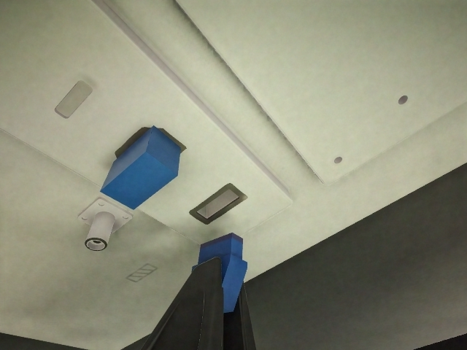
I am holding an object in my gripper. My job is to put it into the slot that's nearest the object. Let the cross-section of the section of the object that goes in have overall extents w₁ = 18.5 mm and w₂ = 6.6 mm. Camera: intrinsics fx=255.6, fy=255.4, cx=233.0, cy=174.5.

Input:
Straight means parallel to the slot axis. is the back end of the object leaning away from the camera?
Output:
yes
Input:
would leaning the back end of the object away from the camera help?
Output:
no
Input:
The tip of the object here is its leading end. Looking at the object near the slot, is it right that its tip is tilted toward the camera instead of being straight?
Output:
Yes
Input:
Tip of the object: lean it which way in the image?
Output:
Left
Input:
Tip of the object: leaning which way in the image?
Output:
Right
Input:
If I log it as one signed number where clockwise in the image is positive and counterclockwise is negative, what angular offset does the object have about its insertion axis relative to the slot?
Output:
-4°
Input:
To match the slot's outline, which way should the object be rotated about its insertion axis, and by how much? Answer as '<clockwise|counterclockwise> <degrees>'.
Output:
clockwise 4
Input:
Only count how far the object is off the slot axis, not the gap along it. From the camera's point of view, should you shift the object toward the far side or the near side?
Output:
The near side
